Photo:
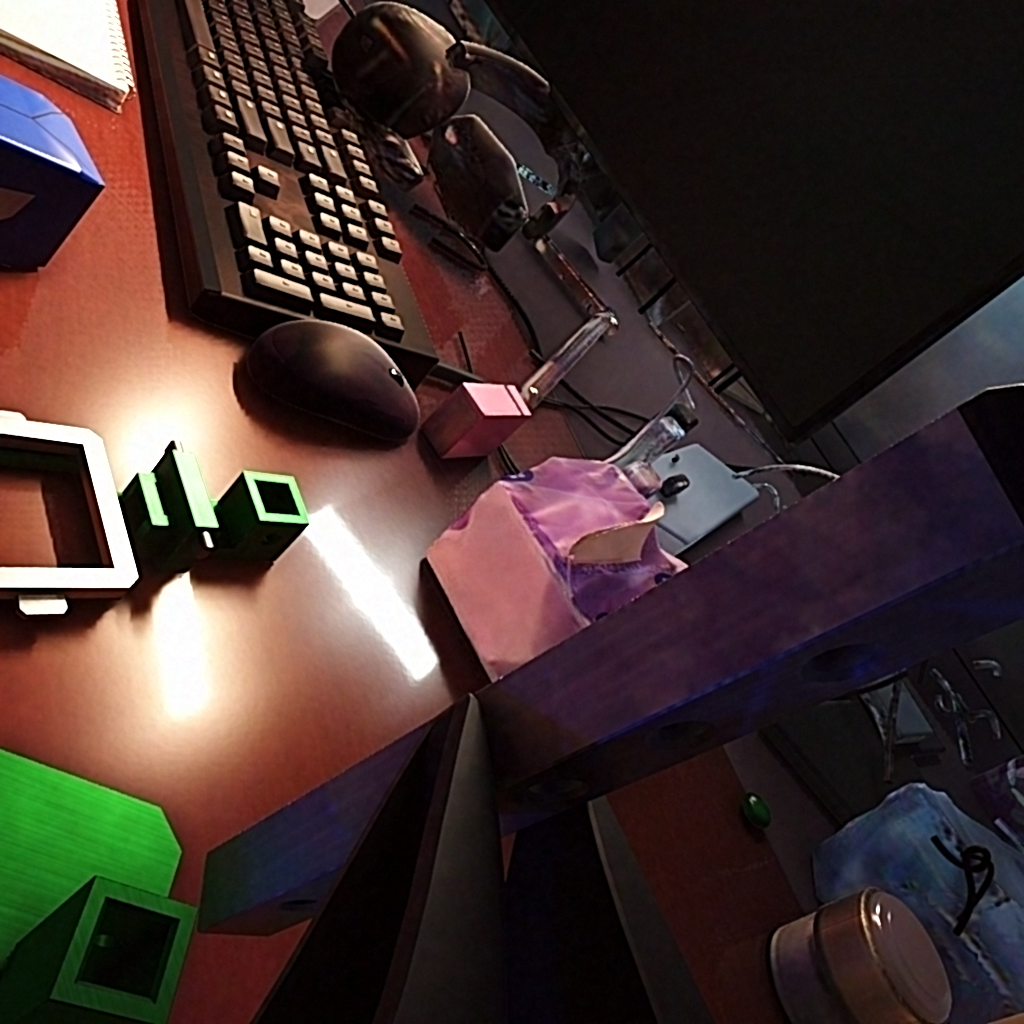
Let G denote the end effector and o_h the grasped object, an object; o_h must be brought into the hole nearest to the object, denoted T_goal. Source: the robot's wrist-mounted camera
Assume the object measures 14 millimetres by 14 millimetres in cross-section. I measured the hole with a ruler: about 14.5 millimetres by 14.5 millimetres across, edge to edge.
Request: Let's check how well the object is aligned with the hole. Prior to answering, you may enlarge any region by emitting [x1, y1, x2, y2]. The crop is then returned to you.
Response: [10, 564, 470, 1024]
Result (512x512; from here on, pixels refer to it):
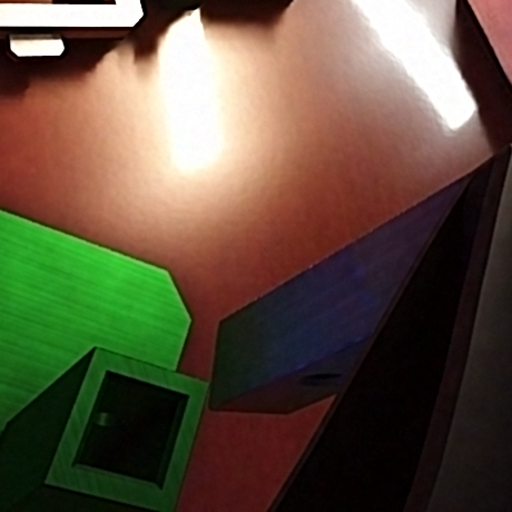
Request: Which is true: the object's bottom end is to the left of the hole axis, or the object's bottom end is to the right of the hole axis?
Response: Right
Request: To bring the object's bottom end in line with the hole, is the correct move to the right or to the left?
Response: Left
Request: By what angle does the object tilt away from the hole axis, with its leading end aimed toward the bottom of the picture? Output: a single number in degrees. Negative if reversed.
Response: -7
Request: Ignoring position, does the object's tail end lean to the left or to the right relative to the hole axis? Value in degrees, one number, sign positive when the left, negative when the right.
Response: 0
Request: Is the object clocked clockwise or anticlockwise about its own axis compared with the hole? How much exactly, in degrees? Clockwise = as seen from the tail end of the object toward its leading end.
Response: 12 deg anticlockwise
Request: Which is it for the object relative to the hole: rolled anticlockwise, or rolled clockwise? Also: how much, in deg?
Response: 12 deg anticlockwise
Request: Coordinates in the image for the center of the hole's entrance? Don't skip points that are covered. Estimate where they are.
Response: (133, 429)
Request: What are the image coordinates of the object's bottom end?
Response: (246, 371)
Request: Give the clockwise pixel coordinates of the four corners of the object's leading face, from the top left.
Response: (214, 327), (284, 334), (278, 414), (203, 411)
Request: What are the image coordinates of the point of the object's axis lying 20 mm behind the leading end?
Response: (304, 341)
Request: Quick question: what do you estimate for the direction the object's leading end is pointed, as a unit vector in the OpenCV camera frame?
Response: [-0.65, 0.50, 0.57]
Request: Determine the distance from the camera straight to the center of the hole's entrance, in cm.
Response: 20.7 cm
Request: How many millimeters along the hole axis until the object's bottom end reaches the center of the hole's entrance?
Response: 32.9 mm
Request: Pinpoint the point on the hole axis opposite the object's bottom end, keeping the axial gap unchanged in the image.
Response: (219, 367)
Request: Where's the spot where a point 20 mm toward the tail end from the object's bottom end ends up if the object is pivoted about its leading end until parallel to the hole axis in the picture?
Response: (308, 327)
